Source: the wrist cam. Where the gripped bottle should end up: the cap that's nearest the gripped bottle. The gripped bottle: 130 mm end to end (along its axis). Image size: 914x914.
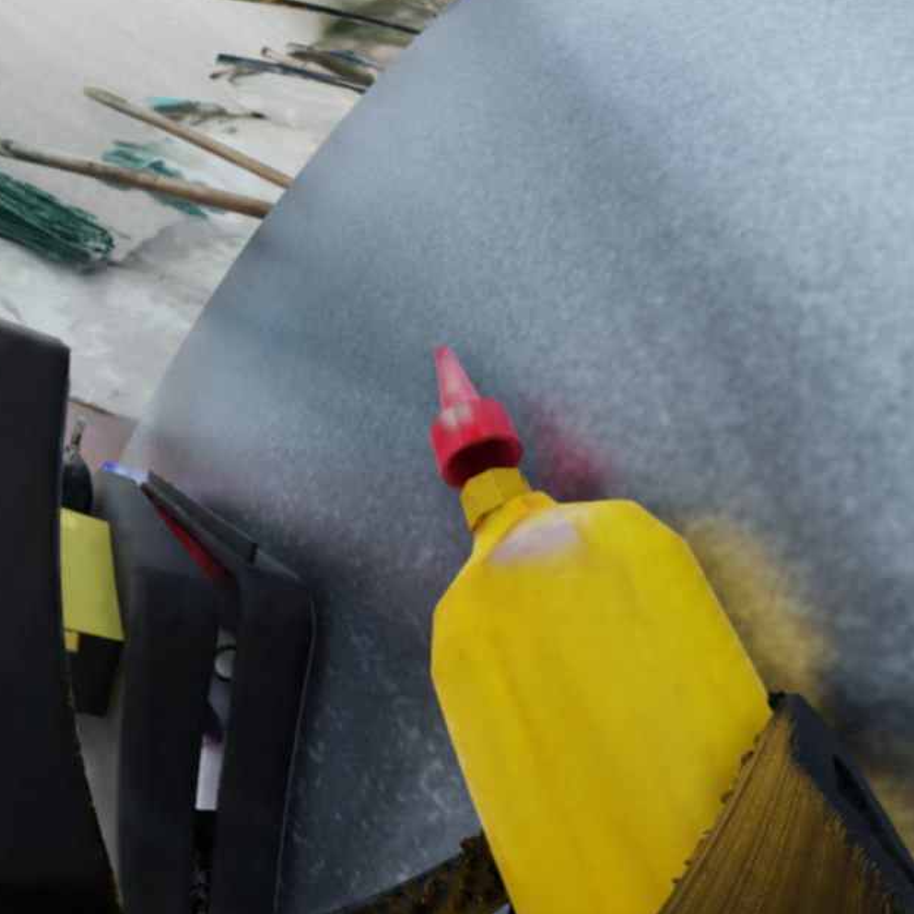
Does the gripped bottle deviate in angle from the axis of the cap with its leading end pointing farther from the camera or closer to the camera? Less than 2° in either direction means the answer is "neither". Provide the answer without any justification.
neither
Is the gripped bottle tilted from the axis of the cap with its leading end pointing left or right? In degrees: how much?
1° right
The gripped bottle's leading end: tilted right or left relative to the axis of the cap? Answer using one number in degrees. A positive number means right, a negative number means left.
1
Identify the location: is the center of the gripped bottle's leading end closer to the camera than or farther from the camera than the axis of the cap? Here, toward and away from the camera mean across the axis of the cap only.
Farther
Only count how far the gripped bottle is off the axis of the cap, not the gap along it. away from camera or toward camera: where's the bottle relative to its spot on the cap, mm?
away from camera, 2.0 mm
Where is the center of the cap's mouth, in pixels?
x=482, y=462
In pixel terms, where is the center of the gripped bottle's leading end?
x=493, y=487
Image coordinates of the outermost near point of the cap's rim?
x=474, y=442
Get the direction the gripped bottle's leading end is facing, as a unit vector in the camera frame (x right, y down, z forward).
[-0.33, -0.66, 0.68]
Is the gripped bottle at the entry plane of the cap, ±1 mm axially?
No
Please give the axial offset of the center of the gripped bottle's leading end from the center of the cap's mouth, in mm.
5.9
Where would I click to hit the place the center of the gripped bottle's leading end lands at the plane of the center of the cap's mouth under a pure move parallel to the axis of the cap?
x=485, y=466
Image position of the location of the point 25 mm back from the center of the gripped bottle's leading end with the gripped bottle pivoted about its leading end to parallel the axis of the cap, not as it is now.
x=531, y=587
